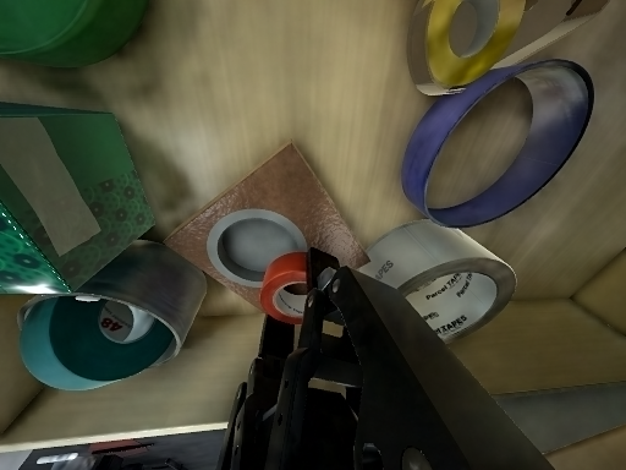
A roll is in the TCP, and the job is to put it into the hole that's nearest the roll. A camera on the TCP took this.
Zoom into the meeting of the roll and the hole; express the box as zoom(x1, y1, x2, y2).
zoom(170, 110, 430, 370)
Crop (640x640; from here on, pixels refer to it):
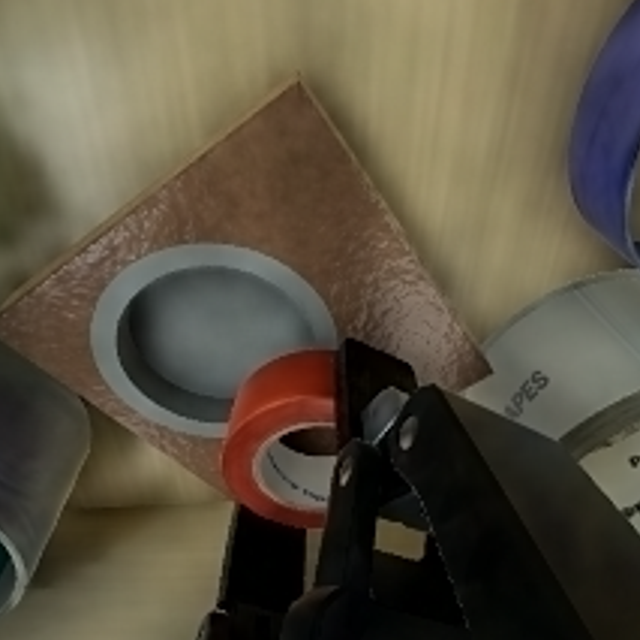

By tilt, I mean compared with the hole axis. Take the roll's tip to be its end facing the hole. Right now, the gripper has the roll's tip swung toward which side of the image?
Right

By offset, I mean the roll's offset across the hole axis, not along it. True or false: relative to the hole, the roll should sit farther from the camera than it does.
False

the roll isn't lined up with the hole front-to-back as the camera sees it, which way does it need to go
forward, toward the camera

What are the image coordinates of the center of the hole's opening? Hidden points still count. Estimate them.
(219, 353)

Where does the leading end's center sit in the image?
(321, 419)

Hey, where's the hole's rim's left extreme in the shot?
(116, 349)

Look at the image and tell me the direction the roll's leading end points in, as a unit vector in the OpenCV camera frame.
[-0.03, -0.53, 0.85]

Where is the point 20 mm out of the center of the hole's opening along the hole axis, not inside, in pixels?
(209, 403)

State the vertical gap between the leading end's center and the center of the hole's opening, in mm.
4.8

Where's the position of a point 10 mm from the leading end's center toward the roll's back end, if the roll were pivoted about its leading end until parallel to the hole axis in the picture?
(323, 444)

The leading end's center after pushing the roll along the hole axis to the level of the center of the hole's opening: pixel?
(320, 408)
